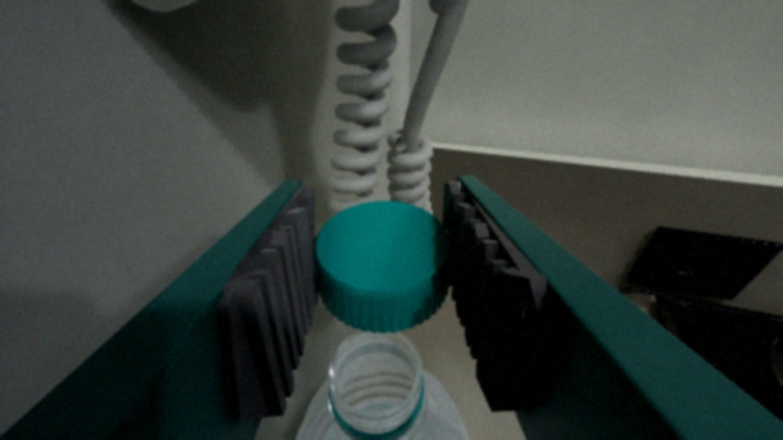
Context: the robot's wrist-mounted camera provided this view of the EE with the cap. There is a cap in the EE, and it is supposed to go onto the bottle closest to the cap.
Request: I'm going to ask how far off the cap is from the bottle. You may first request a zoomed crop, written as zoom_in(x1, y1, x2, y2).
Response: zoom_in(260, 140, 560, 440)
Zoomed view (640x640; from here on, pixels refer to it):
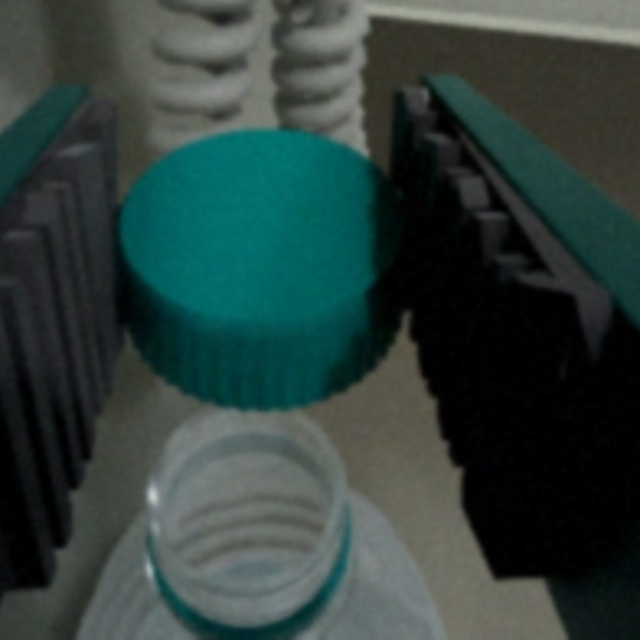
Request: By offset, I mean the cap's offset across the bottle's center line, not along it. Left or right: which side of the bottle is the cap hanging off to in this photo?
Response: right
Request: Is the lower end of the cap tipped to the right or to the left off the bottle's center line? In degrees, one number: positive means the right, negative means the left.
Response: 0
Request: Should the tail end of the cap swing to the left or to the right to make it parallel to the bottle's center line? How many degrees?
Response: 0°
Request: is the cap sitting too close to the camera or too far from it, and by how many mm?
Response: too far from the camera, 5.1 mm
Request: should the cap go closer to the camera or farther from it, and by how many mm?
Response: closer to the camera, 5.1 mm
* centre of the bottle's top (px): [246, 483]
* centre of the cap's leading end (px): [264, 287]
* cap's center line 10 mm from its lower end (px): [263, 223]
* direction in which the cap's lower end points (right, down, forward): [0.00, 0.78, 0.62]
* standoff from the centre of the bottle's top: 33.3 mm
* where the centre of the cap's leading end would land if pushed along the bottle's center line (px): [270, 446]
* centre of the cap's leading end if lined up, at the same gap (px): [232, 325]
